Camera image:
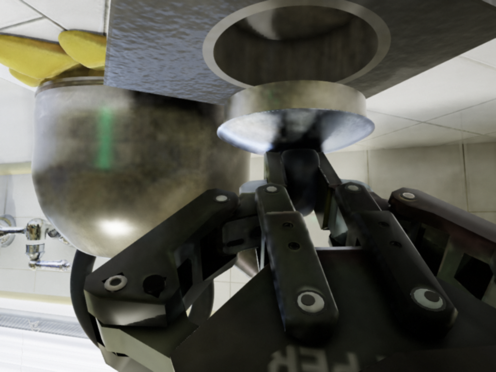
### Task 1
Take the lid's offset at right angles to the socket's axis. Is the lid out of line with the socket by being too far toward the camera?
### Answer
No
